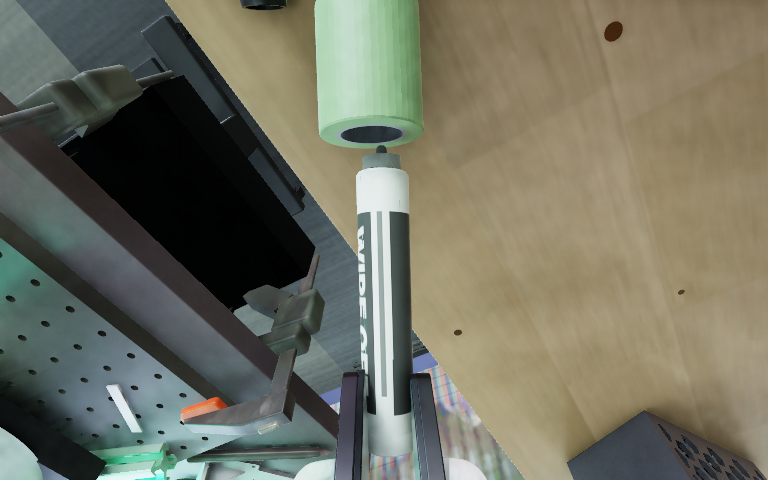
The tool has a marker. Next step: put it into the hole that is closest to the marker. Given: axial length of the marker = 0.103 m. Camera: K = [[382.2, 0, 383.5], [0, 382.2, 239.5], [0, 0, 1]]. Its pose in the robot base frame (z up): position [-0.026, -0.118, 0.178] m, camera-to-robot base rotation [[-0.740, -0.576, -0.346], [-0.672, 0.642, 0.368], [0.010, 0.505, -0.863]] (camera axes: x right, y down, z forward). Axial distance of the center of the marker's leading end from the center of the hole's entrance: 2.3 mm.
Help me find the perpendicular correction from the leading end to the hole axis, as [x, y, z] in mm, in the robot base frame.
[3.6, 0.6, 3.4]
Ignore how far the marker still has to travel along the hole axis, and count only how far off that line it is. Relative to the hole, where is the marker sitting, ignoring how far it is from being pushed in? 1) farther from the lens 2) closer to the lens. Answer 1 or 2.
1
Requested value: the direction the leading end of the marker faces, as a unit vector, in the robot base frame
[0.59, -0.62, -0.53]
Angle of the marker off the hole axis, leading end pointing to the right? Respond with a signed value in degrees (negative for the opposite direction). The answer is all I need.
+1
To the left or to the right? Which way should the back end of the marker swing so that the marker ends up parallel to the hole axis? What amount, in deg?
right, 1°
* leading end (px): (381, 145)
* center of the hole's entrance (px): (371, 135)
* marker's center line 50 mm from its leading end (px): (384, 292)
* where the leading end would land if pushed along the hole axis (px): (381, 138)
